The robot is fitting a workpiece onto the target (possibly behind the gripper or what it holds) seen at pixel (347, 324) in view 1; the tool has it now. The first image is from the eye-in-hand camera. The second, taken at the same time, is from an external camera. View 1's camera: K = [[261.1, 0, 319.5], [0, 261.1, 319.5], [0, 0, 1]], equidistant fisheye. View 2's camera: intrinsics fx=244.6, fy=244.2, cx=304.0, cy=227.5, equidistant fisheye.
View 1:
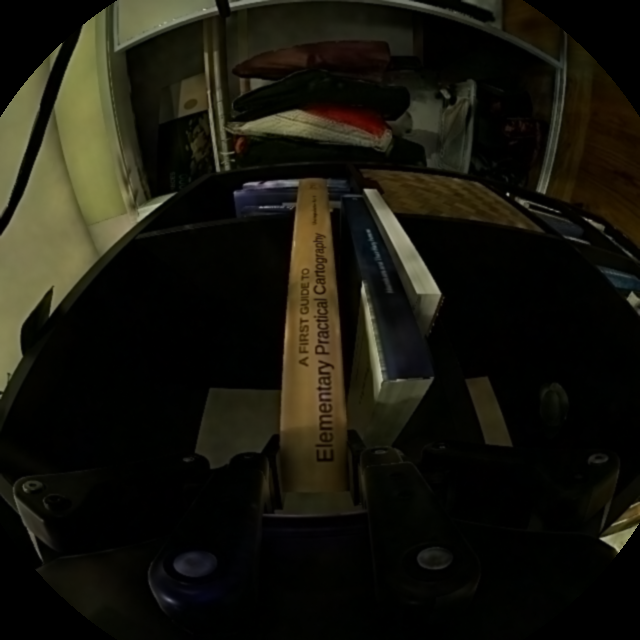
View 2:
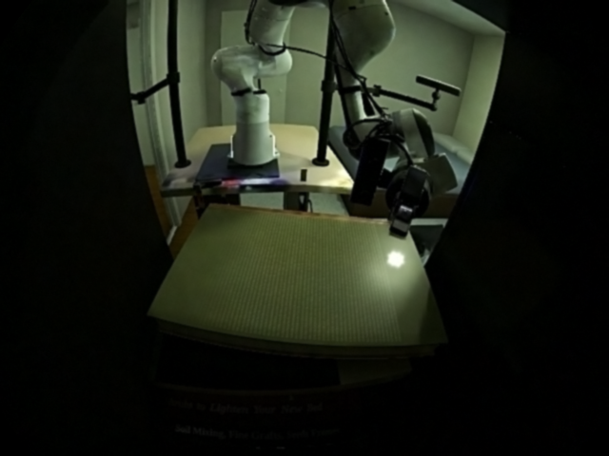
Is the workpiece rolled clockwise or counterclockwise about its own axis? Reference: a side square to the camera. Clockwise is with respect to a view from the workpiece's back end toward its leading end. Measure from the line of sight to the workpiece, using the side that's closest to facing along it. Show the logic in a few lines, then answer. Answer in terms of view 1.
Across its leading end, its midline runs from x=326, y=244 to x=338, y=488
Square to the camera, that would run from x=327, y=201 to x=334, y=466
So it's rolled about 33° counterclockwise
Final answer: Counterclockwise

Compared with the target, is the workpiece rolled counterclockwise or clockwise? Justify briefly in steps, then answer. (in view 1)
Across its leading end, its midline runs from x=326, y=244 to x=338, y=488
Matched to the target, that would run from x=326, y=257 to x=340, y=486
So it's rolled about 9° clockwise
Final answer: Clockwise

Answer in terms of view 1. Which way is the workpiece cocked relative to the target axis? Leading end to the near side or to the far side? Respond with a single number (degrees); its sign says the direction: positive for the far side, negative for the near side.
+1

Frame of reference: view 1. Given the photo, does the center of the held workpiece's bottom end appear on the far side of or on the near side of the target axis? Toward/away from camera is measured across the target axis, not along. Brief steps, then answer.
View 1: leading end at x=332, y=334, target at x=347, y=324
View 2: leading end at x=302, y=279, target at x=276, y=303
Let g be the gap along the axis, d the offset away from view 1's camera, and s the offset downward in view 1
s ≈ 7.9 mm
In view 1 it looks 13.1 mm out along the axis: 1.0 g + 0.09 d = 13.1
In view 2 it looks 26.1 mm across the axis (right is positive): -0.67 d + 0.74 s = 26.1
Solving: g = 15.8 mm, d = -30.2 mm
Final answer: Near side
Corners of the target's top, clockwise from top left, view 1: x=340, y=194, x=381, y=381, x=349, y=471, x=338, y=309
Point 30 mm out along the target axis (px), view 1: x=316, y=325
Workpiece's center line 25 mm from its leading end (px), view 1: x=302, y=334
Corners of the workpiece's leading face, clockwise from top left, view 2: x=213, y=219, x=398, y=237, x=433, y=355, x=158, y=330
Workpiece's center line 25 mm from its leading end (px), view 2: x=304, y=262
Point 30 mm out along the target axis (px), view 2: x=276, y=284
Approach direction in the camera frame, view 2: [-0.07, 0.78, 0.62]
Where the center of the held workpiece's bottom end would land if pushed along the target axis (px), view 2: x=301, y=289
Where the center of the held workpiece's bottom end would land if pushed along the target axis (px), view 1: x=351, y=333

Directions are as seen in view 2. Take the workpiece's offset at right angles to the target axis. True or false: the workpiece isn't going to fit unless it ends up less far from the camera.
True

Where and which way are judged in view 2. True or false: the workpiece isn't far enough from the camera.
False
